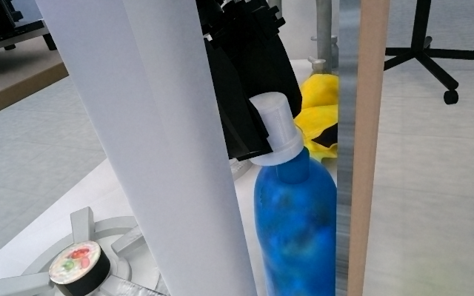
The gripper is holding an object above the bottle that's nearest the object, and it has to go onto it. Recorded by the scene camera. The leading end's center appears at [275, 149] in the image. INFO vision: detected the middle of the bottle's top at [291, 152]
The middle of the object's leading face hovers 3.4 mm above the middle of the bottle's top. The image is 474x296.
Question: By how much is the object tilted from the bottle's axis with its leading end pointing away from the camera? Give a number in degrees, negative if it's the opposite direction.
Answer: -2.8

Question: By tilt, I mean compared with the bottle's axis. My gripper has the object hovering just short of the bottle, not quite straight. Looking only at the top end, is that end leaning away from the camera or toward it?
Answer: Away from the camera.

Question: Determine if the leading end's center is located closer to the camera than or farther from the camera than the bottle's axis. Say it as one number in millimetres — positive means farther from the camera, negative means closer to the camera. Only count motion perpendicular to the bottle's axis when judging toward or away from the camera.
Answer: -1.2

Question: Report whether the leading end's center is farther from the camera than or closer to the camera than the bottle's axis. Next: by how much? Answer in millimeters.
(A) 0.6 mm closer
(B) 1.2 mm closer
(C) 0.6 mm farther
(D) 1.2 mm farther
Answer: B

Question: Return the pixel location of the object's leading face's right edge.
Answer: [304, 143]

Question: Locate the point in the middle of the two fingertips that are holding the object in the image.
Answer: [269, 140]

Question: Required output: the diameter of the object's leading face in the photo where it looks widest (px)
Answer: 58

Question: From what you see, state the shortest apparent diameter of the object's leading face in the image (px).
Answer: 30

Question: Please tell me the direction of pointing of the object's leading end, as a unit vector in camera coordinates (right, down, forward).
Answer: [0.29, 0.83, 0.48]

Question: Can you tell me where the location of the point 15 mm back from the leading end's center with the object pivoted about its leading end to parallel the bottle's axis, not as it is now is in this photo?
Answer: [272, 119]

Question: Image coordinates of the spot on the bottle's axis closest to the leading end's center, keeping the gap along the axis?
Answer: [291, 146]

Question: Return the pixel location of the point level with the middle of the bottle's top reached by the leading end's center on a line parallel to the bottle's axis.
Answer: [276, 155]
